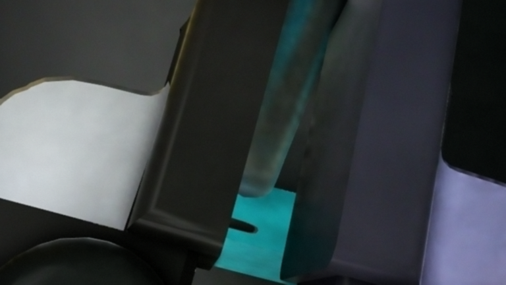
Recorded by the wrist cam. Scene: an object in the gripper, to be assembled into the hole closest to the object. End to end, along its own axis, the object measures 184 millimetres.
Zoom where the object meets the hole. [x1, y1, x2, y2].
[90, 40, 300, 250]
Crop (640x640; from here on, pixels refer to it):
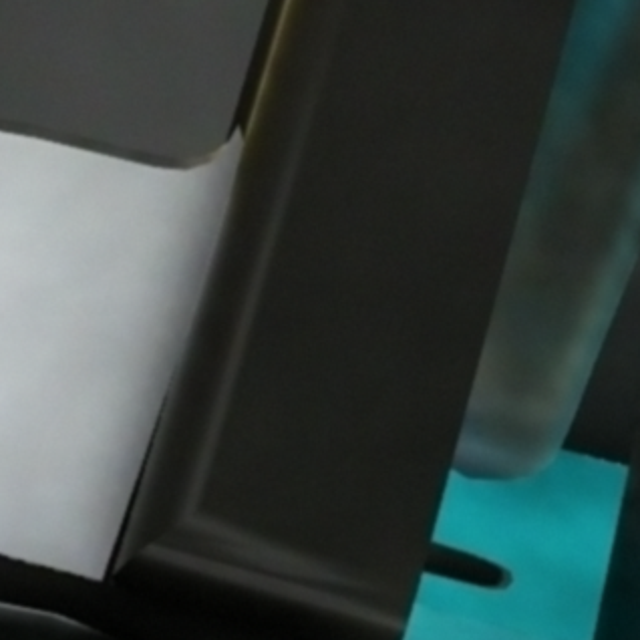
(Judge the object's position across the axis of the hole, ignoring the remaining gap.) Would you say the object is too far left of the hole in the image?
No
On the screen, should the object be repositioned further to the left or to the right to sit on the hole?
It should be repositioned further to the left.
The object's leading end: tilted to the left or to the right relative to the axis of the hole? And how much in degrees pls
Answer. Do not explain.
Left, 1.4°
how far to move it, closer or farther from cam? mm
closer, 2 mm
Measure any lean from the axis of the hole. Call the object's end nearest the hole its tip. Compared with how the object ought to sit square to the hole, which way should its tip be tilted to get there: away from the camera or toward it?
Toward it
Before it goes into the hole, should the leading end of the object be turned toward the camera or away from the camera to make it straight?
toward
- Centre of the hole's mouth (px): (421, 554)
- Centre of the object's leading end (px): (452, 465)
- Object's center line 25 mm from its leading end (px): (486, 364)
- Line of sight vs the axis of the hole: 18.8°
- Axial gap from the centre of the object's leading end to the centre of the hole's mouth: 18 mm
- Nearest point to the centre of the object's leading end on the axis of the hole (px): (436, 486)
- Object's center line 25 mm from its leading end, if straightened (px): (483, 337)
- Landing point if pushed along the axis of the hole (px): (434, 535)
